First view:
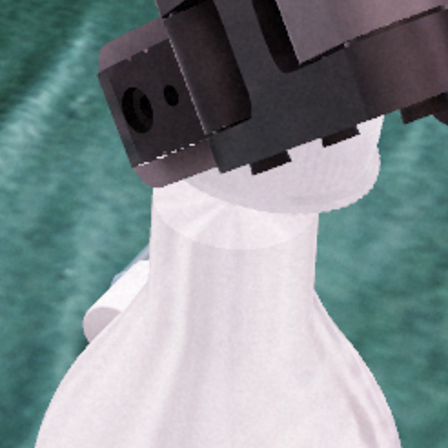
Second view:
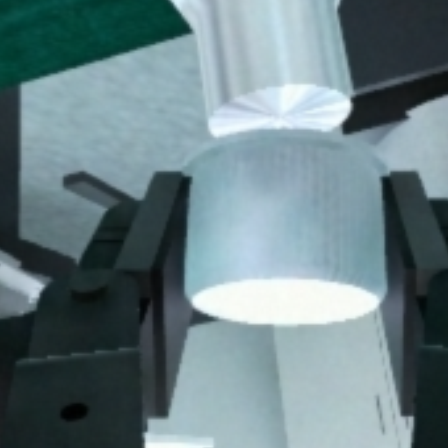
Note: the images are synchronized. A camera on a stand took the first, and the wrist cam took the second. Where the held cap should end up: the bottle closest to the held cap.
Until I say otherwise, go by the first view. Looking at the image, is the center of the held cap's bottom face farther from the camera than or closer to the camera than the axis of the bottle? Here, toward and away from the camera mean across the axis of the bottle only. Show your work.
The first view: leading end at (265, 149), bottle at (236, 195)
The second view: leading end at (286, 169), bottle at (280, 118)
Let g be the gap along the axis, d the offset away from the first view's camera, and s the offset to the right in the first view
s ≈ 4.1 mm
In the first view it looks 7.2 mm out along the axis: 0.79 g + 0.61 d - 0.01 s = 7.2
In the second view it looks -0.3 mm across the axis (right is positive): -0.74 d - 0.67 s = -0.3
Solving: g = 11.7 mm, d = -3.3 mm
Answer: Closer
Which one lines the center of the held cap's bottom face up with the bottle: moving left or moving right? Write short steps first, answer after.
Leading end at (265, 149), bottle at (236, 195)
Gap along the axis ≈ 11.6 mm
Pushed straight on, it lands at (262, 209)
Its miss has a component of 26.6 px right
Scale that way ≈ 6.44 px/mm
Offset = 26.6 / 6.44 = 4.1 mm
Answer: Left
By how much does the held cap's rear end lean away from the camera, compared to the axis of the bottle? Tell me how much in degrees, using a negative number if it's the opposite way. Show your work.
Leading end at (265, 149)
10 mm back along its center line: (277, 92)
If it were straight, that would be at (268, 94)
The difference has a component of 3.2 px farther from the camera
At about 3.85 px/mm, that's 3.2 / 3.85 = 0.8 mm
Its rear end leans asin(0.8 / 10) = 5° that way, so its leading end points closer to the camera
Answer: 5
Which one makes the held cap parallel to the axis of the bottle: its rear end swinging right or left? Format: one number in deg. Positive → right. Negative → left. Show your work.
Leading end at (265, 149)
10 mm back along its center line: (277, 92)
If it were straight, that would be at (268, 94)
The difference has a component of 8.7 px right
At about 6.78 px/mm, that's 8.7 / 6.78 = 1.3 mm
Its rear end leans asin(1.3 / 10) = 7° that way, so its leading end points left
Answer: -7
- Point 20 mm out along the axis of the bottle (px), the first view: (241, 89)
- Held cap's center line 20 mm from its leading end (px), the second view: (285, 290)
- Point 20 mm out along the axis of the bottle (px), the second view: (296, 226)
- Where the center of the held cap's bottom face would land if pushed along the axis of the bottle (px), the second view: (277, 107)
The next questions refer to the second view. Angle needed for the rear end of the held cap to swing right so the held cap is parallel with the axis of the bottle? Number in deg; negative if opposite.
9
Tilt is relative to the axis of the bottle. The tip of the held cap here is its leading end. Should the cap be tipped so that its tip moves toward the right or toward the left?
Its tip should move toward the left.
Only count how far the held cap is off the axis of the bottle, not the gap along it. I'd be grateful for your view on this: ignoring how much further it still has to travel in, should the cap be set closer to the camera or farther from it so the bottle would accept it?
farther
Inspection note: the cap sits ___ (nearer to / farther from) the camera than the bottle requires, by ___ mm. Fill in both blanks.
Nearer to, 5.3 mm
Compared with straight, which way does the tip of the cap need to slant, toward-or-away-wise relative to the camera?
Toward the camera
